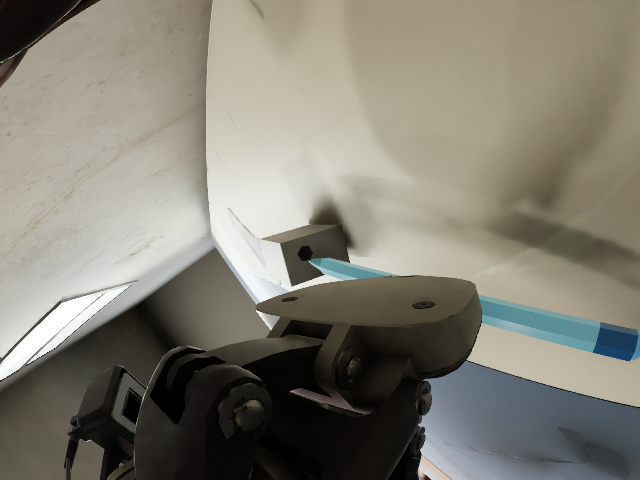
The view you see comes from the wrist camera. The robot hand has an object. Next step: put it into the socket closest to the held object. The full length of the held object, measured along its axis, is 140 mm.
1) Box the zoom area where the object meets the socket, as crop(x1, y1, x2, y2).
crop(260, 230, 360, 330)
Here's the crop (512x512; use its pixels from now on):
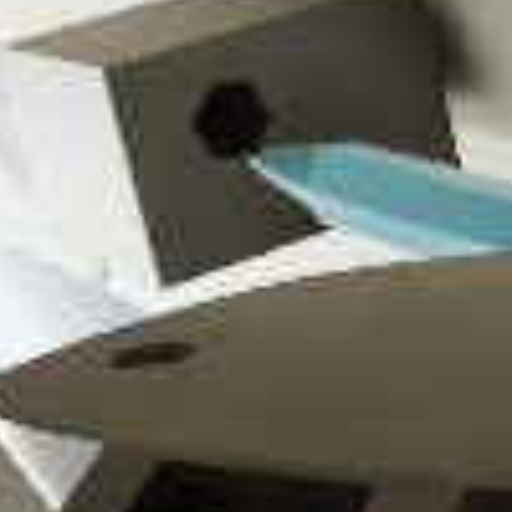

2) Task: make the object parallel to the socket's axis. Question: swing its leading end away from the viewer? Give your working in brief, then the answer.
Leading end at (250, 156)
30 mm back along its center line: (452, 215)
If it were straight, that would be at (390, 197)
The difference has a component of 68.8 px away from the viewer
At about 10.56 px/mm, that's 68.8 / 10.56 = 6.5 mm
Its back end leans asin(6.5 / 30) = 13° that way, so its leading end points toward the viewer
So: Yes

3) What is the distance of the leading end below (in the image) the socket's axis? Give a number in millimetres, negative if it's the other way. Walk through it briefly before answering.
Leading end at (250, 156), socket at (232, 120)
Gap along the axis ≈ 11.4 mm
Pushed straight in, it lands at (209, 144)
Its miss has a component of 28.9 px toward the bottom of the picture
Scale that way ≈ 9.42 px/mm
Offset = 28.9 / 9.42 = 3.1 mm
So: 3.1

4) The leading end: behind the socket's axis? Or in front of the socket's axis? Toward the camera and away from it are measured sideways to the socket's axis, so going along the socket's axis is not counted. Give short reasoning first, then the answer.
Leading end at (250, 156), socket at (232, 120)
Gap along the axis ≈ 11.4 mm
Pushed straight in, it lands at (209, 144)
Its miss has a component of 16.2 px toward the viewer
Scale that way ≈ 8.75 px/mm
Offset = 16.2 / 8.75 = 1.9 mm
So: In front
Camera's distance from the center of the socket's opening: 15.8 cm
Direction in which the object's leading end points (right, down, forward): [-0.59, -0.11, 0.80]
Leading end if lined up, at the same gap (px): (274, 130)
